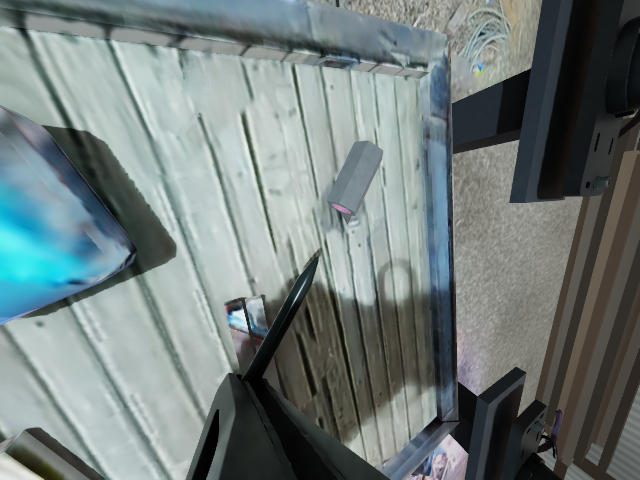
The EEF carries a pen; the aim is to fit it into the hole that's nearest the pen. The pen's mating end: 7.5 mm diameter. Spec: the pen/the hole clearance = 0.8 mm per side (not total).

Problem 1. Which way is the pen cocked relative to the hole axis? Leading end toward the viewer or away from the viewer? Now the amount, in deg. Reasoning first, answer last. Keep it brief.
Leading end at (318, 255)
50 mm back along its center line: (267, 351)
If it were straight, that would be at (274, 349)
The difference has a component of 5.0 px toward the viewer
At about 1.26 px/mm, that's 5.0 / 1.26 = 4.0 mm
Its rear end leans asin(4.0 / 50) = 5° that way, so its leading end points away from the viewer
=> 5° away
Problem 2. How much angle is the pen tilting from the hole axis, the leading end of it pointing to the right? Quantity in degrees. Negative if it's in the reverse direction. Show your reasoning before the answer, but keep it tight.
Leading end at (318, 255)
50 mm back along its center line: (267, 351)
If it were straight, that would be at (274, 349)
The difference has a component of 5.6 px to the left
At about 2.12 px/mm, that's 5.6 / 2.12 = 2.6 mm
Its rear end leans asin(2.6 / 50) = 3° that way, so its leading end points to the right
=> 3
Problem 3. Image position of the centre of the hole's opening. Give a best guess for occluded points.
(341, 208)
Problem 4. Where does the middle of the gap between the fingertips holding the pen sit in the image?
(240, 387)
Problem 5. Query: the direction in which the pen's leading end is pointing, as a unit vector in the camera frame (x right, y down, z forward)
[0.48, -0.87, 0.11]
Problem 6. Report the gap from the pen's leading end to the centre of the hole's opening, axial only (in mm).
26.2
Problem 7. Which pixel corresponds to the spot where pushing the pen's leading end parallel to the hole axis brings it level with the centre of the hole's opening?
(341, 207)
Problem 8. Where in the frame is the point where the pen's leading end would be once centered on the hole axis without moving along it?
(319, 255)
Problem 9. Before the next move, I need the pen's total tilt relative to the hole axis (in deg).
5
